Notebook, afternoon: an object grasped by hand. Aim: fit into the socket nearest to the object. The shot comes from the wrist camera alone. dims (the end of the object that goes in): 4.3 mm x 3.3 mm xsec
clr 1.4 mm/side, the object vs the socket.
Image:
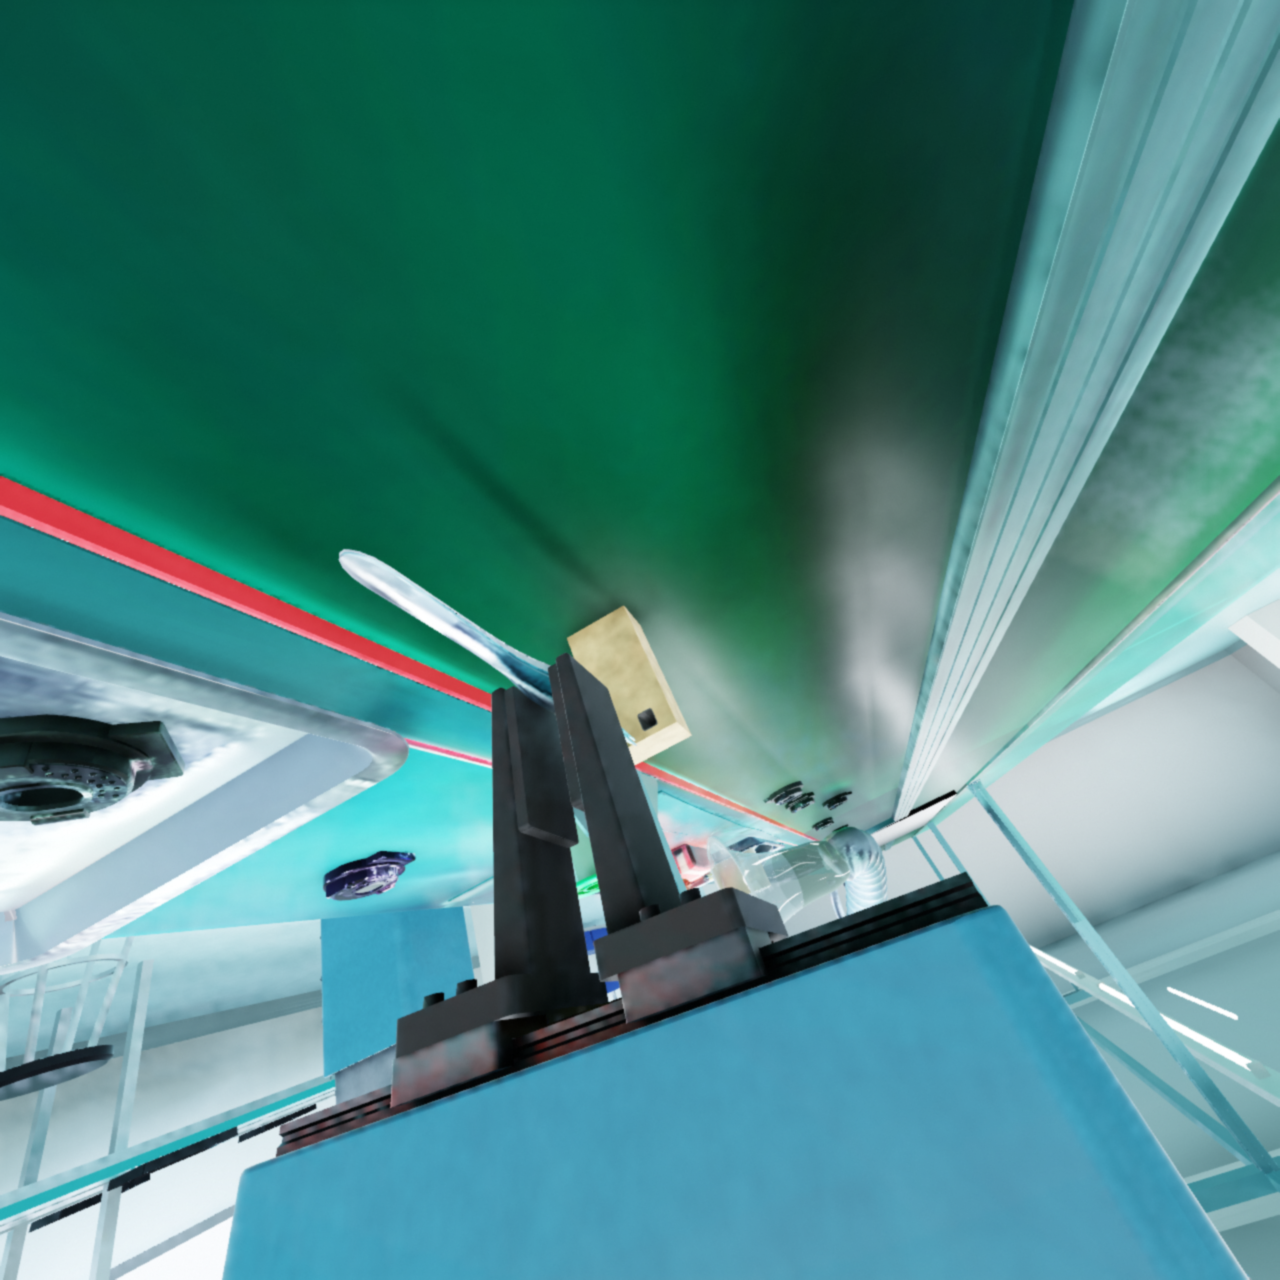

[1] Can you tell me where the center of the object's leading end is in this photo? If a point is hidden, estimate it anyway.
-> [635, 742]
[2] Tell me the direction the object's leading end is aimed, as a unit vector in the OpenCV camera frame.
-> [0.42, 0.44, 0.80]
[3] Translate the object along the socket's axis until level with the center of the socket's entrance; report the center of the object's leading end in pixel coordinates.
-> [636, 743]
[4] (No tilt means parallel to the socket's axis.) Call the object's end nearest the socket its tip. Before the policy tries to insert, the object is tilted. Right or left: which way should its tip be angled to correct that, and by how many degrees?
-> Left, 3.9 degrees
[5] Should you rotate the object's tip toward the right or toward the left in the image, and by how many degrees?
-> Toward the left, 3.9°
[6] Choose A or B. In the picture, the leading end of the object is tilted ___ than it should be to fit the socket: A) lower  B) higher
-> A
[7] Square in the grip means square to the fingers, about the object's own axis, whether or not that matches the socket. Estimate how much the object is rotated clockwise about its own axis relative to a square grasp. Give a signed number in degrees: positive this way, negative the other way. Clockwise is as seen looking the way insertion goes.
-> -1.0
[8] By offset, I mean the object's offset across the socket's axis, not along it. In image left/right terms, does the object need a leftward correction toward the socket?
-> No
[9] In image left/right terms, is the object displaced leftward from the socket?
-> Yes
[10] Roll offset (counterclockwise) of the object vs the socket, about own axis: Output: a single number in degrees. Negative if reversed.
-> -2.2
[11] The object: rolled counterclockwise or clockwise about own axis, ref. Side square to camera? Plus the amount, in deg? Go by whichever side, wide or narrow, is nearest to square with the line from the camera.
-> clockwise, 35.2°
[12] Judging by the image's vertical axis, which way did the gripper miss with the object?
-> Down
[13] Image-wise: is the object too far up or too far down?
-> Too far down
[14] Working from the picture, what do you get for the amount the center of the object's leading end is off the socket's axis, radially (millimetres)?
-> 10.2 mm
